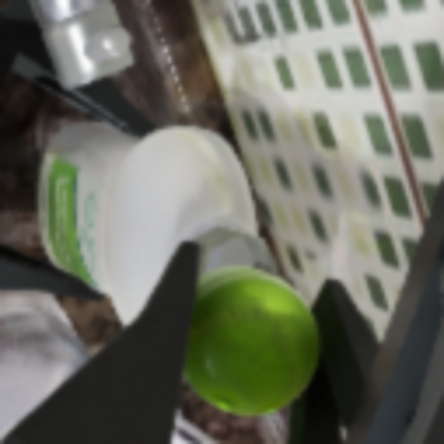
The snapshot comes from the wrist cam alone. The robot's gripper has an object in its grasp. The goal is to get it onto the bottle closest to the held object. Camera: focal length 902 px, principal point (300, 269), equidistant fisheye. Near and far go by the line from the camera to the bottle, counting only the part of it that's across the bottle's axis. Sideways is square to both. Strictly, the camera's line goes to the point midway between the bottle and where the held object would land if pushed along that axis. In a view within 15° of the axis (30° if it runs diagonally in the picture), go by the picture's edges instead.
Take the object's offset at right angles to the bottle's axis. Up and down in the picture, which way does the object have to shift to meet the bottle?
Up

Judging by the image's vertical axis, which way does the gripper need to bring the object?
Up

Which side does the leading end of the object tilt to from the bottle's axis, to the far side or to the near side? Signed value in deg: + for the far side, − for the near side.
13

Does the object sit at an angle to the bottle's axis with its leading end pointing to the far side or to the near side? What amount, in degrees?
Far side, 13°

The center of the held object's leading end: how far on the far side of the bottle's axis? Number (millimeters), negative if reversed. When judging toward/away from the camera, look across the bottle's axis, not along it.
-10

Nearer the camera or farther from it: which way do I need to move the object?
Farther from it.

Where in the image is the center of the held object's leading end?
(235, 330)

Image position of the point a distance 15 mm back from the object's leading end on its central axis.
(244, 341)

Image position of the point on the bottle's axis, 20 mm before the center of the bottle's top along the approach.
(266, 287)

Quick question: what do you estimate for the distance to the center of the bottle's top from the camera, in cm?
22.4 cm

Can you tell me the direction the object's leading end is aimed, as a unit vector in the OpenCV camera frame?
[-0.19, -0.07, 0.98]

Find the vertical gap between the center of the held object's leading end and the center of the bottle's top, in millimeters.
41 mm

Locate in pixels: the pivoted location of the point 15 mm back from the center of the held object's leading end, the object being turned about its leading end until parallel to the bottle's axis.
(261, 348)

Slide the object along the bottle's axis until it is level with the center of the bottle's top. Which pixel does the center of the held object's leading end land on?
(181, 291)

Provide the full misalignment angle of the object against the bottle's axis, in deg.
14°
